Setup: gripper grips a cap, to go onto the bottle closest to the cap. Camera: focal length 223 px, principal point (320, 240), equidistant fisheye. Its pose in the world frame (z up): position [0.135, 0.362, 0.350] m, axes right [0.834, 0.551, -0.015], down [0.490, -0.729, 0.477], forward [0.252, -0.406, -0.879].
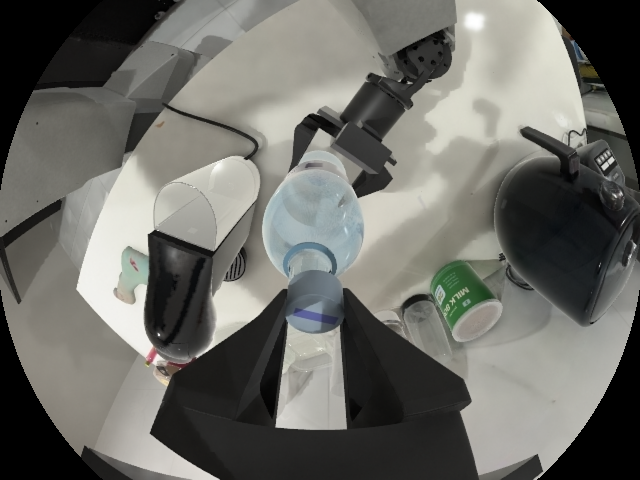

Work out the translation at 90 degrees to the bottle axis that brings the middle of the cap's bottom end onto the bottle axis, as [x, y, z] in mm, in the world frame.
[-2.6, -3.5, 0.0]
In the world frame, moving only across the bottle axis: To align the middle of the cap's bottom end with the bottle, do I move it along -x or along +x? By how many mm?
3 mm -x
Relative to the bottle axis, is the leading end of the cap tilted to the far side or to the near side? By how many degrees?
1° to the near side
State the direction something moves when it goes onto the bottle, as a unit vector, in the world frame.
[0.00, 0.00, -1.00]
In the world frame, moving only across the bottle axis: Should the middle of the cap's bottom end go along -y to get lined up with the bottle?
Yes
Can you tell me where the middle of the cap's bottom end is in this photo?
(315, 291)
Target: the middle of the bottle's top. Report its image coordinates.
(307, 287)
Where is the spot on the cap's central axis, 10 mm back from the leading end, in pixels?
(314, 305)
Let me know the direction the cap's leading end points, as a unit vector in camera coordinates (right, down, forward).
[0.00, -0.49, 0.87]
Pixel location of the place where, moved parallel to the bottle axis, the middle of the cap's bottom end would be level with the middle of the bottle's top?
(315, 285)
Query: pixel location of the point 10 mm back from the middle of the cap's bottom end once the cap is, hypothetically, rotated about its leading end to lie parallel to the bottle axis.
(314, 305)
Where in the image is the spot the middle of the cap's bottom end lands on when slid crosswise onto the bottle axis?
(307, 293)
